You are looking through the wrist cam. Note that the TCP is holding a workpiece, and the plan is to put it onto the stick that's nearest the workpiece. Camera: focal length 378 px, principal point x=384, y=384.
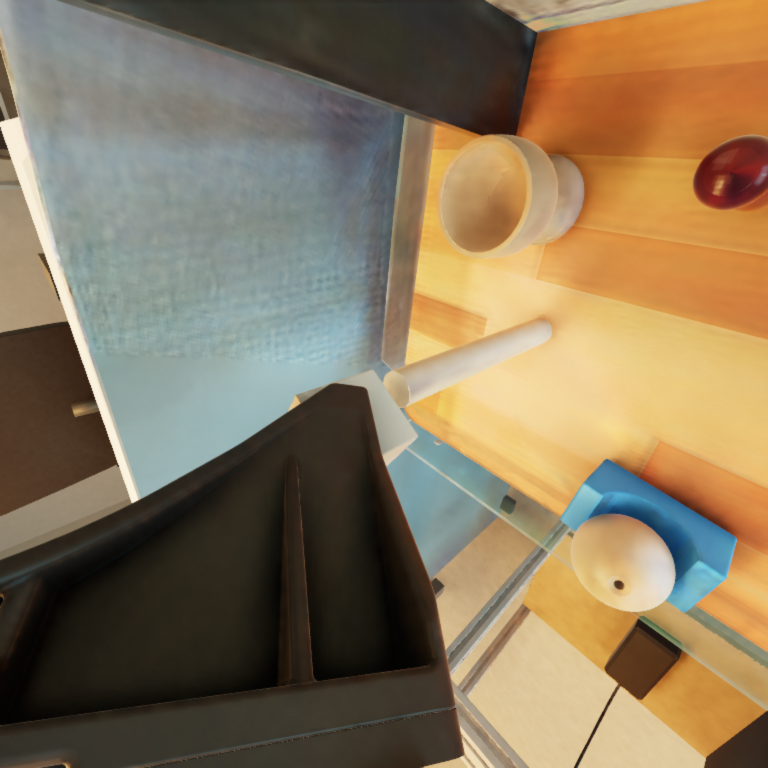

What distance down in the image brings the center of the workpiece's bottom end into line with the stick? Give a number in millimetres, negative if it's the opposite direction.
-8.1
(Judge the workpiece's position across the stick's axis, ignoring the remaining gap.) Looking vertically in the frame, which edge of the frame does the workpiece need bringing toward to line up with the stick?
The top edge
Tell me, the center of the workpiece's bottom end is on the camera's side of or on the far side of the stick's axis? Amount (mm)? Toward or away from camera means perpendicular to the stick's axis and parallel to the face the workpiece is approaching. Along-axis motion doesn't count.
camera's side, 2.0 mm
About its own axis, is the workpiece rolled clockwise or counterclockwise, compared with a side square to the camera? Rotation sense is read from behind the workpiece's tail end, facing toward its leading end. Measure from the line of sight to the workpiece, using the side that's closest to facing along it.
counterclockwise
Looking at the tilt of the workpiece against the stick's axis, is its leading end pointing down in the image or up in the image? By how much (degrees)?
down, 1°
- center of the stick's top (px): x=395, y=389
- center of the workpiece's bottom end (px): x=378, y=421
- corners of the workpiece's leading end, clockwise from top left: x=373, y=368, x=419, y=436, x=383, y=469, x=345, y=409
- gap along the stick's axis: 14.9 mm
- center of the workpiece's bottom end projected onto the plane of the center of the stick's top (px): x=407, y=407
